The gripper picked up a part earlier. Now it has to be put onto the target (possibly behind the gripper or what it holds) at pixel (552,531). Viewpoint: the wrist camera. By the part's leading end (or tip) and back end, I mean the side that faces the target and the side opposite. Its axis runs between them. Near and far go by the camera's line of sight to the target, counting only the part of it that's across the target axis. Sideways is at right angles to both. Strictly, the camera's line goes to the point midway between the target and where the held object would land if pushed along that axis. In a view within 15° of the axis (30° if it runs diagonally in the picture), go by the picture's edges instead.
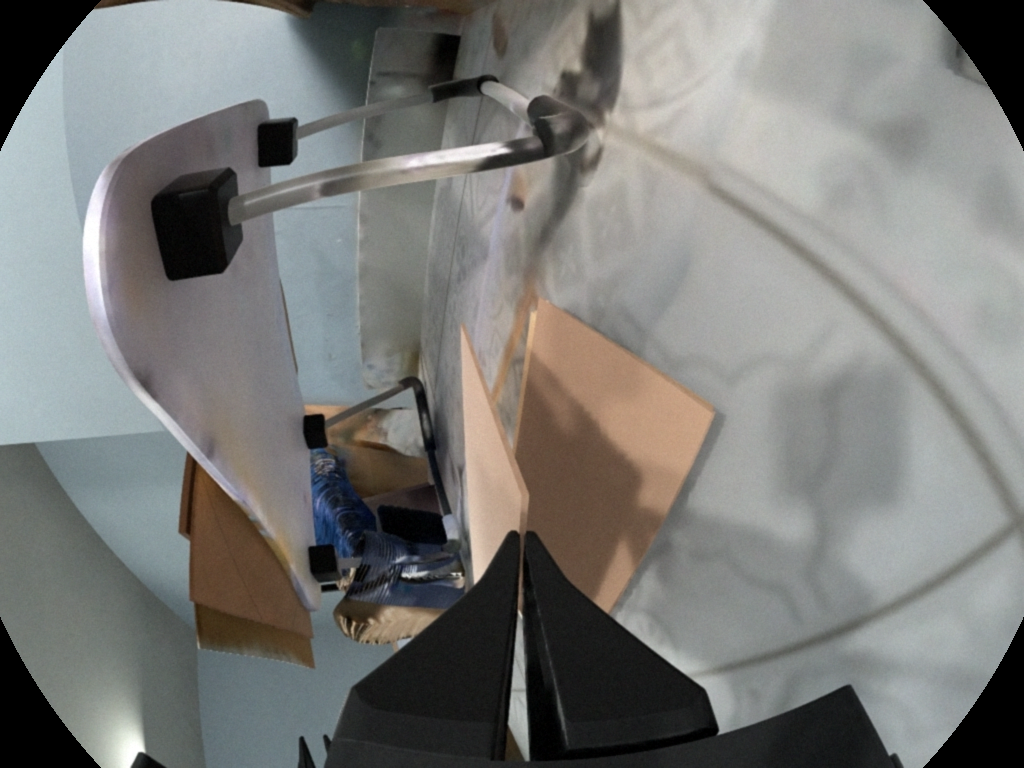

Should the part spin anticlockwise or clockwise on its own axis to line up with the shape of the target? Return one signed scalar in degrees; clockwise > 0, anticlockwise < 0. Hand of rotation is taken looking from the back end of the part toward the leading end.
1

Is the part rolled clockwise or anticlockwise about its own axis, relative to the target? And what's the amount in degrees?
anticlockwise, 1 degree

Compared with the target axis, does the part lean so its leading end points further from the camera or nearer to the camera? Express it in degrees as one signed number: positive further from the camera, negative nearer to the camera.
-9

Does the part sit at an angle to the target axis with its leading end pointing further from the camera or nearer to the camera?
nearer
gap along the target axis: 47 mm
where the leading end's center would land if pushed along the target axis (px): (555, 551)
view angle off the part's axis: 85 degrees

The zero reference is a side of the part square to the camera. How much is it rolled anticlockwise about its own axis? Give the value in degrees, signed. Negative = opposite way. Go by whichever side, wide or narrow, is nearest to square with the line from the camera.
33

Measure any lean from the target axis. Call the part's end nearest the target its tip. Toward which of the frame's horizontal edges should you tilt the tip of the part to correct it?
Toward the top edge

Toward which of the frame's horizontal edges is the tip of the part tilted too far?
Toward the bottom edge
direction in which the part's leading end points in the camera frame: [0.97, -0.08, 0.21]
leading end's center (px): (487, 570)
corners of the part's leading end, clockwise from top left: (464, 317), (529, 494), (507, 718), (476, 588)
